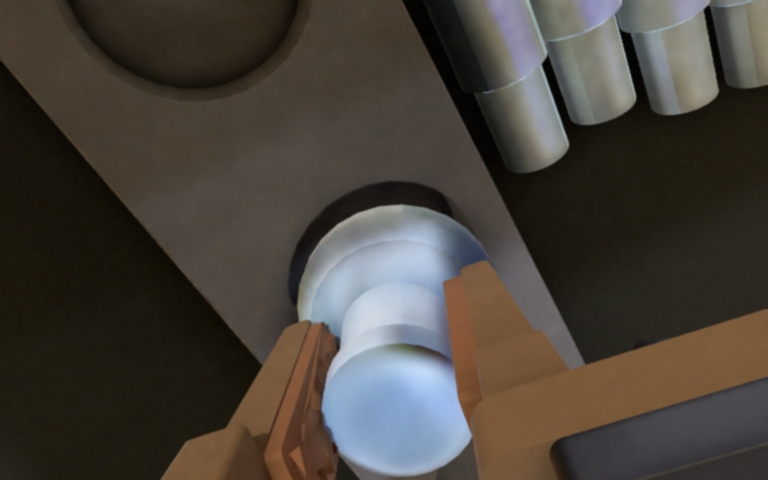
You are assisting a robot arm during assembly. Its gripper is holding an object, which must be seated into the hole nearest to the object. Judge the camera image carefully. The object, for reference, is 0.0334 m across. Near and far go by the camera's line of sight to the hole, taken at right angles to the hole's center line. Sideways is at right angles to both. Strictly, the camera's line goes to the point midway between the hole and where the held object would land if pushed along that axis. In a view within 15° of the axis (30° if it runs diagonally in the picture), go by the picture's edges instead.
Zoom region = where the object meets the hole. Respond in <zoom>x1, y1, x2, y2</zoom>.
<zoom>180, 20, 640, 480</zoom>
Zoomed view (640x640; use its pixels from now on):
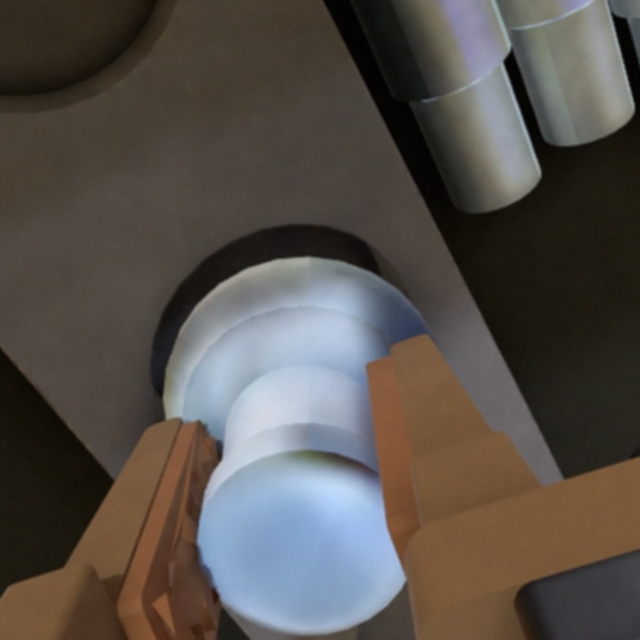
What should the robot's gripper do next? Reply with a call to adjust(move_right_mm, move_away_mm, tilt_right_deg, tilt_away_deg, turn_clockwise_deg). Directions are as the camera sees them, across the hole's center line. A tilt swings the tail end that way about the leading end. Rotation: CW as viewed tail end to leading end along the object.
adjust(0.5, -0.1, 14, 12, 0)
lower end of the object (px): [304, 388]
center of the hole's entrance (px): [288, 356]
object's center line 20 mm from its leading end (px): [305, 471]
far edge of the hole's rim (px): [350, 448]
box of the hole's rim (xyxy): [150, 224, 415, 474]
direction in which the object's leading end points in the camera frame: [0.02, -0.34, 0.94]
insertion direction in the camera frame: [-0.29, -0.38, 0.88]
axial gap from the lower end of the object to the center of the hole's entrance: 8.3 mm
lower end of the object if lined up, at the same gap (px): [307, 385]
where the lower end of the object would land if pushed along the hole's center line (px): [285, 359]
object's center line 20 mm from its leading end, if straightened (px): [364, 476]
